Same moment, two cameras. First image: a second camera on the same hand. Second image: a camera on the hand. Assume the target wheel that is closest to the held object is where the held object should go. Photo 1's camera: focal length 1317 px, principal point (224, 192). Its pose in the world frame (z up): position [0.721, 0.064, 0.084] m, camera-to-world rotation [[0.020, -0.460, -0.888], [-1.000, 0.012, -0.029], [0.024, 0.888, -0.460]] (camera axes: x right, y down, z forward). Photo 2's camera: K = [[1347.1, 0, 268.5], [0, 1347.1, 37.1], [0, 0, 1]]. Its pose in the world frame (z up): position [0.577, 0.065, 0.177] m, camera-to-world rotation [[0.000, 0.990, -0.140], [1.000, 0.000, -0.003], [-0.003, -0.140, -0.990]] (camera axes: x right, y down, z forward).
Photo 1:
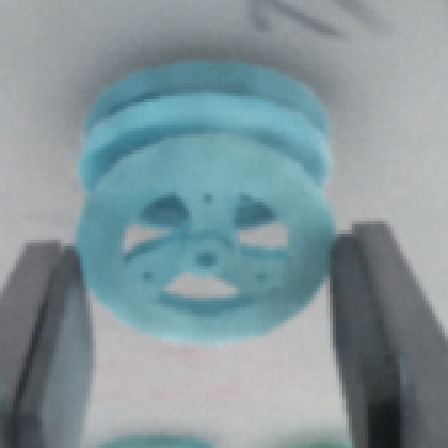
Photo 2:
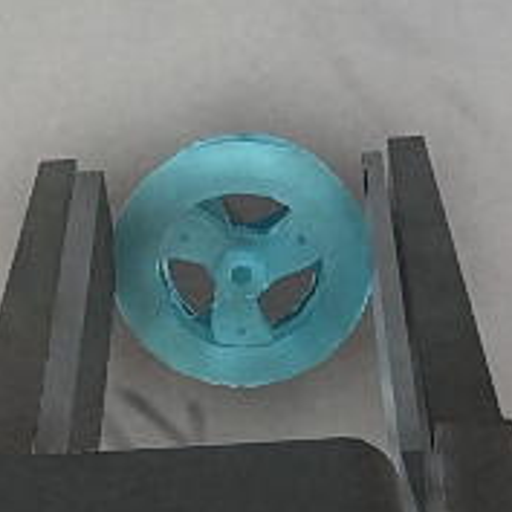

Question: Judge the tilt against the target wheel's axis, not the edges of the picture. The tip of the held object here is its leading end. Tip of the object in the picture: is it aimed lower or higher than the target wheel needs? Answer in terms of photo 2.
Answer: higher

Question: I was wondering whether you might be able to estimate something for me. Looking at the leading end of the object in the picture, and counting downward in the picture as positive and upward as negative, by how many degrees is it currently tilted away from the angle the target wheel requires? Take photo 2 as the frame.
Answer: -25°

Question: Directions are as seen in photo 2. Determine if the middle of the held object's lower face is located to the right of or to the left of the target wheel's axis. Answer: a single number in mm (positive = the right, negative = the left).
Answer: 0.0

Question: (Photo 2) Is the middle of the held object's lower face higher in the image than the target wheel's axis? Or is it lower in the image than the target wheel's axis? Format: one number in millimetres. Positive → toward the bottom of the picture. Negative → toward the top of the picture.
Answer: -0.5
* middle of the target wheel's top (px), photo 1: (204, 187)
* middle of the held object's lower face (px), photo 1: (205, 231)
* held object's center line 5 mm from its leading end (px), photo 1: (206, 259)
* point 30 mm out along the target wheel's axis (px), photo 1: (209, 429)
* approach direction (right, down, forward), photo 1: [-0.02, -0.89, 0.46]
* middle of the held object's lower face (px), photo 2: (241, 256)
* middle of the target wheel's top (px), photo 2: (243, 259)
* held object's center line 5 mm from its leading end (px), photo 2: (241, 275)
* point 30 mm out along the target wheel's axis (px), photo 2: (236, 266)
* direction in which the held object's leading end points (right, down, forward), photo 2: [0.00, -0.29, 0.96]
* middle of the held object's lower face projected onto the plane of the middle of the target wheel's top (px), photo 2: (242, 255)
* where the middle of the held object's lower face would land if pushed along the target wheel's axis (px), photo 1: (204, 189)

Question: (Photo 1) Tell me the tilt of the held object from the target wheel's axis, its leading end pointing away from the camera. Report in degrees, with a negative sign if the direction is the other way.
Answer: 25

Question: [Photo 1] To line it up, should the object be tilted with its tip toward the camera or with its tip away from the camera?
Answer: Tilt it 25° with its tip toward the camera.
